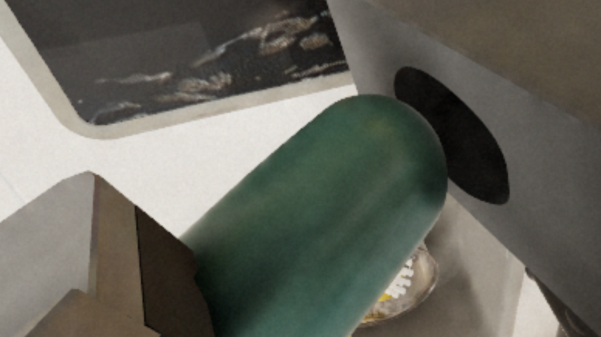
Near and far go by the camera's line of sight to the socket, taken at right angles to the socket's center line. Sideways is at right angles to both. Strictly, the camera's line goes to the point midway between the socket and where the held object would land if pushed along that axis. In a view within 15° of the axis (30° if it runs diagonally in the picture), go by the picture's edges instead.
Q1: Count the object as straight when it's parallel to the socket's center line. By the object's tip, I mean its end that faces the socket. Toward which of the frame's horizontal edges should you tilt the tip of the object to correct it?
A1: Toward the bottom edge
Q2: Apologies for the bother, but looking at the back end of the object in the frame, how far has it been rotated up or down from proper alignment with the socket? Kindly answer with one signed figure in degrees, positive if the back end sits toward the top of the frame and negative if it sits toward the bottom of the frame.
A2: -8.1°
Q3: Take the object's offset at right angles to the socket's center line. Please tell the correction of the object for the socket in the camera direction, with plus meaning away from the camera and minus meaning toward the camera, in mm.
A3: -1.5 mm
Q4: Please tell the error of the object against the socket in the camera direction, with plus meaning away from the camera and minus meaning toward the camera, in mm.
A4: +1.5 mm
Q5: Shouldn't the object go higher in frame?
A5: No
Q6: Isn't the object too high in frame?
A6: Yes
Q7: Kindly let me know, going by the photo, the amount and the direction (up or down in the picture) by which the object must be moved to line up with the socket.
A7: Down, 4.7 mm
